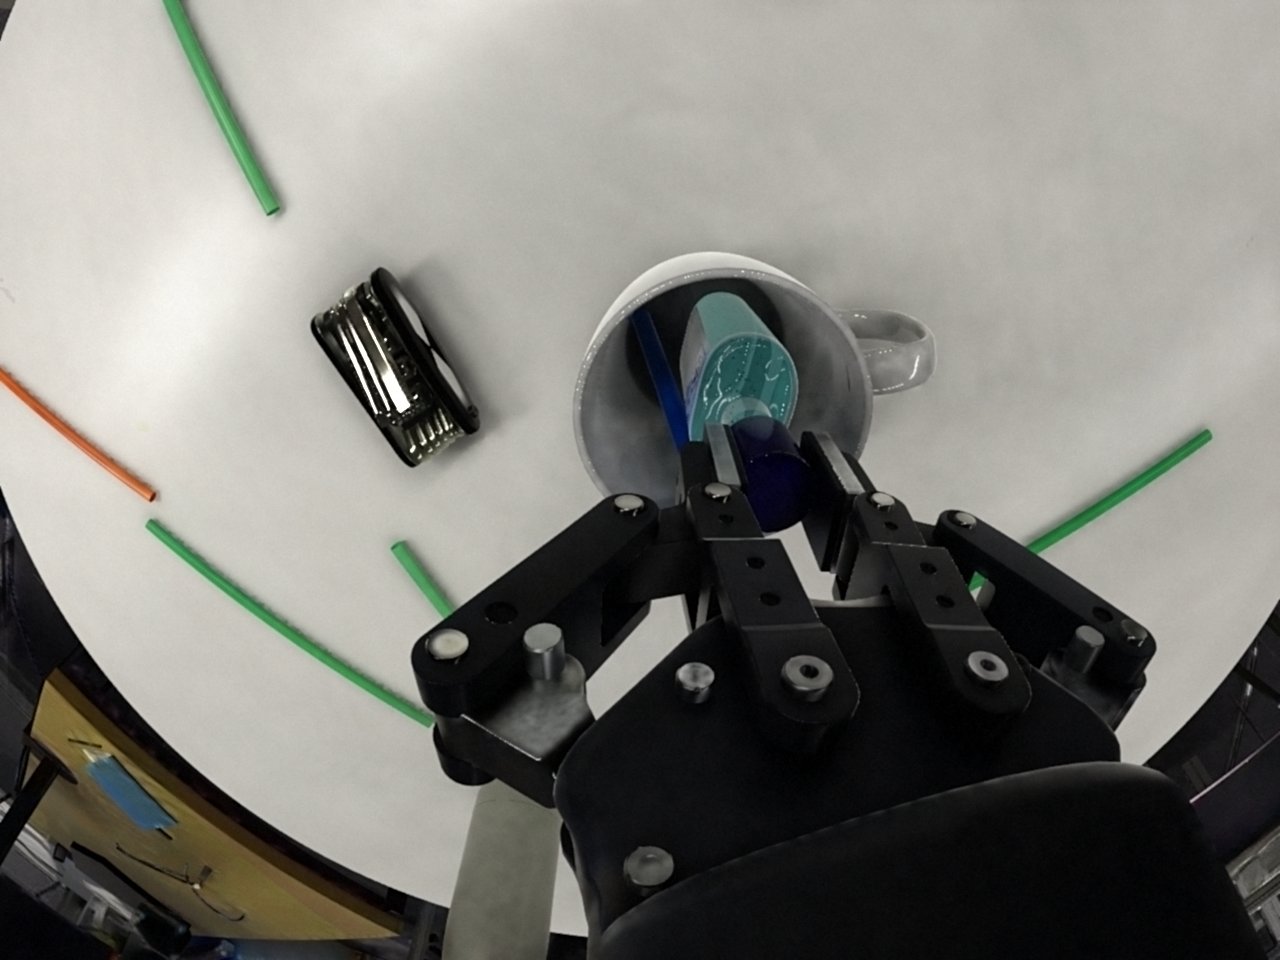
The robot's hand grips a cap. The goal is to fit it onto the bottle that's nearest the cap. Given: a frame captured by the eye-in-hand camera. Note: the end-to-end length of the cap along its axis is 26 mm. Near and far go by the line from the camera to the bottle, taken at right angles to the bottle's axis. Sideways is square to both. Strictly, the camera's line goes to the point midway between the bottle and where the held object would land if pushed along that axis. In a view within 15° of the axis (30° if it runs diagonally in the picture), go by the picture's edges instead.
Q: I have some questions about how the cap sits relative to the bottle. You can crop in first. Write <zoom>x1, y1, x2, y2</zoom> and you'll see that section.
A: <zoom>690, 340, 860, 510</zoom>
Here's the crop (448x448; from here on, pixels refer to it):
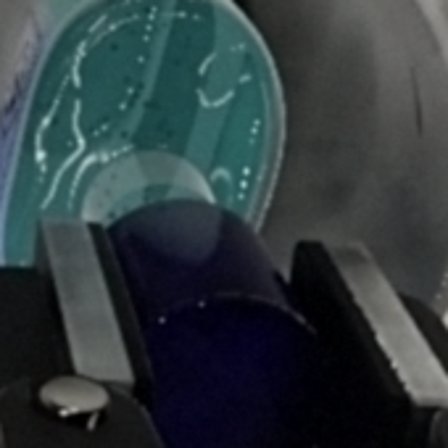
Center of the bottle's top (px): (150, 215)
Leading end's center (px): (174, 292)
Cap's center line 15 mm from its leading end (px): (198, 354)
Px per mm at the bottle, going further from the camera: 8.0
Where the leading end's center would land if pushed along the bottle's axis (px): (158, 247)

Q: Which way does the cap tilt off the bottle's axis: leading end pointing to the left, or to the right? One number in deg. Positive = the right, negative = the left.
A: -0.8

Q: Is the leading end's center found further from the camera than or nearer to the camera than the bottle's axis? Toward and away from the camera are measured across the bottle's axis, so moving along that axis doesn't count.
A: Further

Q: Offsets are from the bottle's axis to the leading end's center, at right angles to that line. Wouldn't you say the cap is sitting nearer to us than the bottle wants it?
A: No
